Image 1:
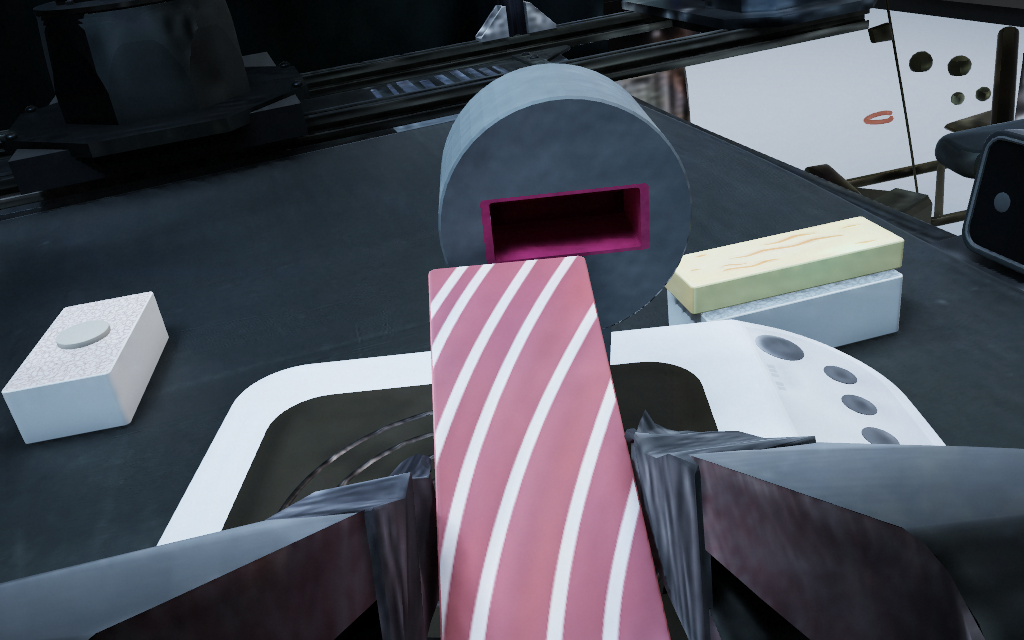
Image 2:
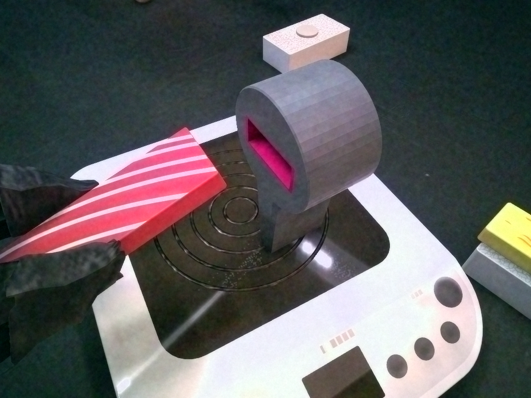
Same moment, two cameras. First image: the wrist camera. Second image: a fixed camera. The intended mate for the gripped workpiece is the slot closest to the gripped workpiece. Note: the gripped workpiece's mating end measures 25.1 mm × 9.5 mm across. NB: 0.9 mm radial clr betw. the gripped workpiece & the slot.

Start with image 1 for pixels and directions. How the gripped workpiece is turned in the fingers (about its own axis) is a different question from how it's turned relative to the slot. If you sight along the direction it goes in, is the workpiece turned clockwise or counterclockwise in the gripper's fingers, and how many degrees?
Clockwise, 3 degrees
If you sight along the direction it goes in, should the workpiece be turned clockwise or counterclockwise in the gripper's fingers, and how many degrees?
Counterclockwise, 3 degrees
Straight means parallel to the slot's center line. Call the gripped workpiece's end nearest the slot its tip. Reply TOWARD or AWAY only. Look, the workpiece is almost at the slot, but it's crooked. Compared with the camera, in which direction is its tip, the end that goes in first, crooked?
TOWARD
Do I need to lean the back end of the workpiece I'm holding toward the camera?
Yes.
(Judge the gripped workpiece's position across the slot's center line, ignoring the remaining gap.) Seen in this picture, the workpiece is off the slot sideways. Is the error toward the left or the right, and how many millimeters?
Toward the left, 11.9 mm
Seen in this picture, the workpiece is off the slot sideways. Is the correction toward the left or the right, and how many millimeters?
Toward the right, 11.9 mm
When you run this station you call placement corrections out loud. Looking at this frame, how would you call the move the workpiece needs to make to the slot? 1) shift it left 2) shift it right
2
